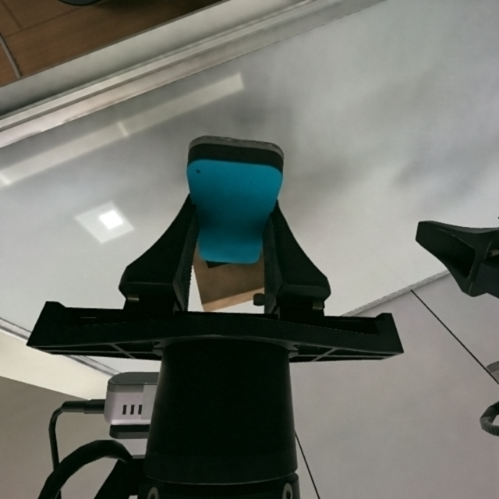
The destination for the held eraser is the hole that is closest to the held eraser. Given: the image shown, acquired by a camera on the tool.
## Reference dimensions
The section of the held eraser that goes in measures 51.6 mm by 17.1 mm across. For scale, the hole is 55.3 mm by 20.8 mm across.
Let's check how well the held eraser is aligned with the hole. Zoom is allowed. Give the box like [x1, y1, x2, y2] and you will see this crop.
[80, 120, 320, 360]
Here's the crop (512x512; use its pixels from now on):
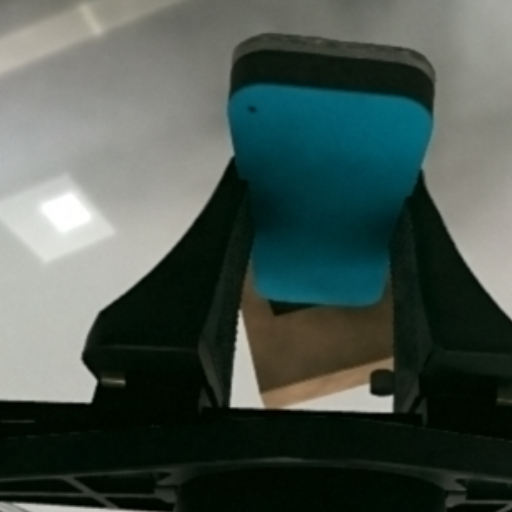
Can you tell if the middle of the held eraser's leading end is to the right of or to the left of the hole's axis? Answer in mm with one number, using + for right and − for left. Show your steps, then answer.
Leading end at (319, 285), hole at (325, 282)
Gap along the axis ≈ 20.9 mm
Pushed straight in, it lands at (319, 306)
Its miss has a component of 5.5 px left
Scale that way ≈ 2.24 px/mm
Offset = 5.5 / 2.24 = 2.5 mm
Answer: -2.5
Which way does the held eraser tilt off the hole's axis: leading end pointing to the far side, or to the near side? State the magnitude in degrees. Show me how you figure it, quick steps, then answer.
Leading end at (319, 285)
50 mm back along its center line: (324, 215)
If it were straight, that would be at (320, 218)
The difference has a component of 3.6 px to the far side
At about 2.57 px/mm, that's 3.6 / 2.57 = 1.4 mm
Its back end leans asin(1.4 / 50) = 2° that way, so its leading end points to the near side
Answer: 2° to the near side
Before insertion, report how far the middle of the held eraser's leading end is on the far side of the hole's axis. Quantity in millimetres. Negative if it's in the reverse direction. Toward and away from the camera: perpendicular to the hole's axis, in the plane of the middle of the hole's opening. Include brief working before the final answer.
Leading end at (319, 285), hole at (325, 282)
Gap along the axis ≈ 20.9 mm
Pushed straight in, it lands at (319, 306)
Its miss has a component of 24.1 px to the near side
Scale that way ≈ 2.01 px/mm
Offset = 24.1 / 2.01 = 12.0 mm
Answer: -12.0
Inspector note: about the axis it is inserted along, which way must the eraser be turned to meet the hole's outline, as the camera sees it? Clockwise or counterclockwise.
counterclockwise
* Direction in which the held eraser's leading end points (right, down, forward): [-0.10, 0.48, 0.87]
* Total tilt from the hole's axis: 2°
